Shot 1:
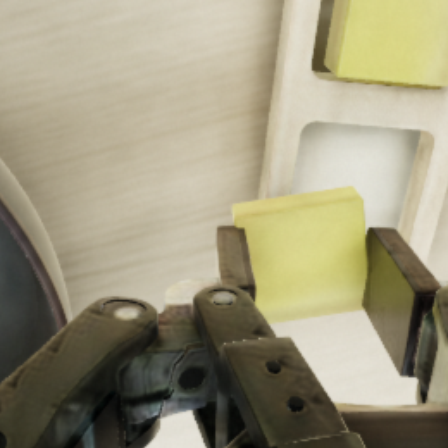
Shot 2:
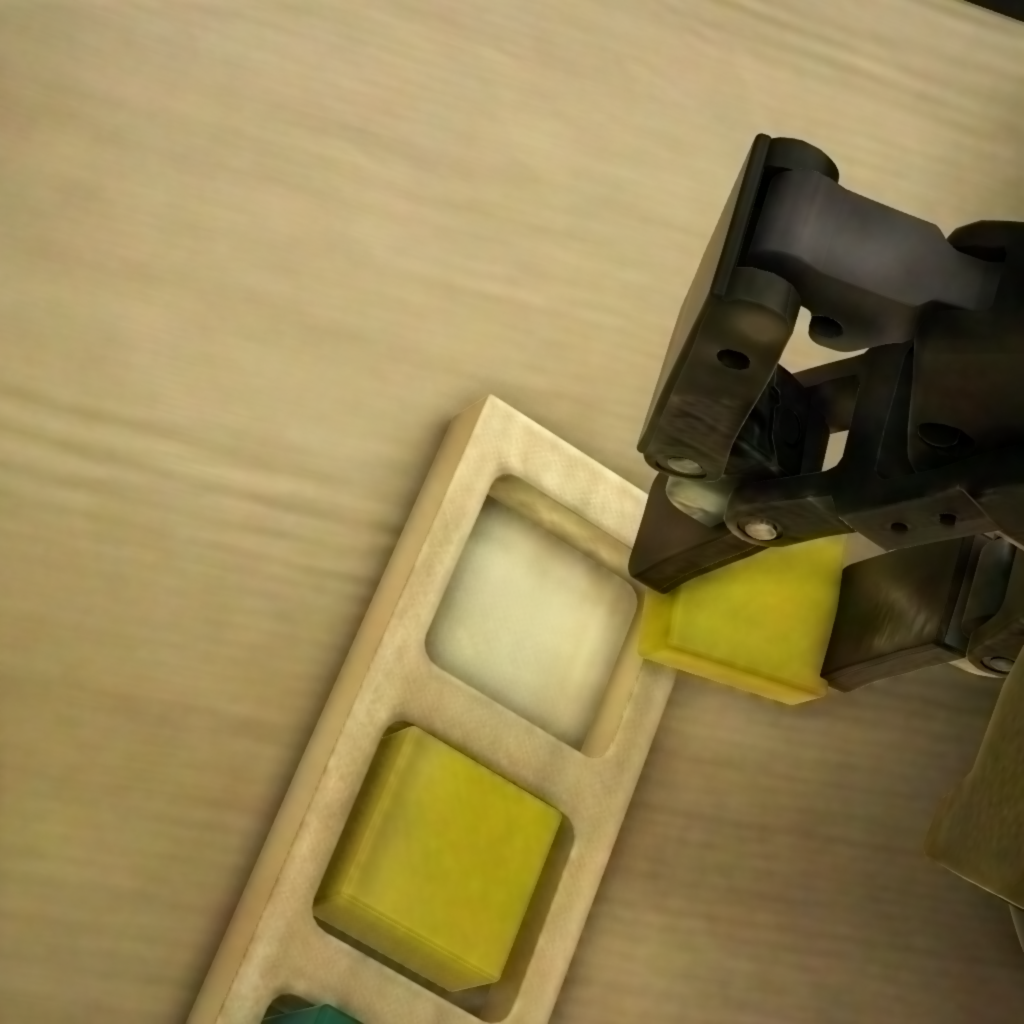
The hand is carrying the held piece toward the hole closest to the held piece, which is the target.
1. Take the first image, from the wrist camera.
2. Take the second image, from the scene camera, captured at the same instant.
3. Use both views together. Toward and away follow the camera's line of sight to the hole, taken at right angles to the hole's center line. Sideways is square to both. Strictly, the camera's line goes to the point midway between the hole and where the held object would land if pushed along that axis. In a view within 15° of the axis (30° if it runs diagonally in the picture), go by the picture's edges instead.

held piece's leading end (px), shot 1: (298, 248)
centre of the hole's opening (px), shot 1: (357, 190)
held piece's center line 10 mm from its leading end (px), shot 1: (304, 264)
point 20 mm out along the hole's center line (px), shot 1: (375, 216)
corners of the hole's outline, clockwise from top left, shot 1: (302, 119), (438, 131), (407, 254), (282, 245)
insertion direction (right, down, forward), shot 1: [-0.05, -0.43, 0.90]
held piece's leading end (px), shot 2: (726, 593)
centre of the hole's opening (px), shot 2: (551, 614)
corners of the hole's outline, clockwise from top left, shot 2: (499, 464), (676, 577), (604, 766), (418, 654)
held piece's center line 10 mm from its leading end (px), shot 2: (759, 582)
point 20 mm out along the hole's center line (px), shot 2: (610, 588)
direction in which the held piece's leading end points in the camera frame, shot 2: [-0.49, 0.22, 0.85]
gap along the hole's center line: 21.4 mm
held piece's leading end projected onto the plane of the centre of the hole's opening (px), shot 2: (660, 620)
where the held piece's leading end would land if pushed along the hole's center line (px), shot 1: (286, 218)
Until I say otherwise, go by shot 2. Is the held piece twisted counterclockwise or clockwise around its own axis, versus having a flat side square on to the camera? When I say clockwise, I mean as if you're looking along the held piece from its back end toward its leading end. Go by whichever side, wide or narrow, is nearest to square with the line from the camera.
clockwise
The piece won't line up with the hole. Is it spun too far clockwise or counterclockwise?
It's spun 14° too far counterclockwise.
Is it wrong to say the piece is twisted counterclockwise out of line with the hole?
No
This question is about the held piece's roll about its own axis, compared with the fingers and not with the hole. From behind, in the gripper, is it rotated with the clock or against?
against
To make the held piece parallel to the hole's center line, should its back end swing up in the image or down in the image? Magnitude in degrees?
2° up
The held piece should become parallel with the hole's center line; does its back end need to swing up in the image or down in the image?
up
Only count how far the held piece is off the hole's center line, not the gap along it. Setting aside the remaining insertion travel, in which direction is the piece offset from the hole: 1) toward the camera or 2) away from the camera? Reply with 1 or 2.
2
